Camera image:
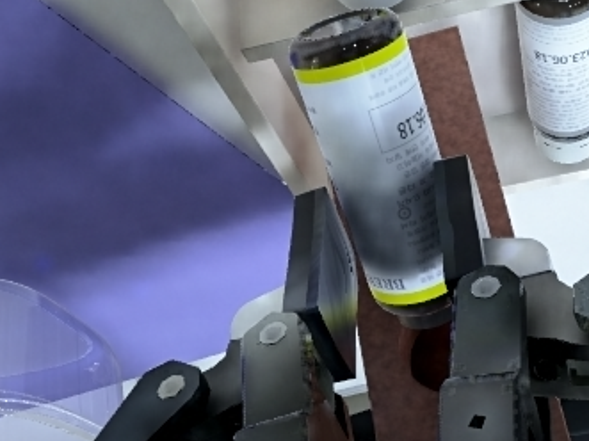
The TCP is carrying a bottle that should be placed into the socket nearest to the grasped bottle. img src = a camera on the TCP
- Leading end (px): (431, 309)
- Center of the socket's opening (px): (453, 340)
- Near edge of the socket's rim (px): (473, 389)
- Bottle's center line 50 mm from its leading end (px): (368, 112)
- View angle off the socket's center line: 20 degrees
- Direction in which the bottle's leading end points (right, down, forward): [0.28, 0.84, 0.46]
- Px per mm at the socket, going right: 4.2
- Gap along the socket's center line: 8.7 mm
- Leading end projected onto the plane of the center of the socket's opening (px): (436, 321)
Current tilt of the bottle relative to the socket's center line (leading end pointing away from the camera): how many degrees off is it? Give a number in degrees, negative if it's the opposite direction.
-36
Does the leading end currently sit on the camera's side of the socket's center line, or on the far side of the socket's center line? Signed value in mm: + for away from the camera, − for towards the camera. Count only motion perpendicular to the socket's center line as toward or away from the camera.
5.9
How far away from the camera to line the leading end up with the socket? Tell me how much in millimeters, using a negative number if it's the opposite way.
-5.9
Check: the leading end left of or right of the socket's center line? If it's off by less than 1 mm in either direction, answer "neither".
Left
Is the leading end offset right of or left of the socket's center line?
Left
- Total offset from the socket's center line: 6.2 mm
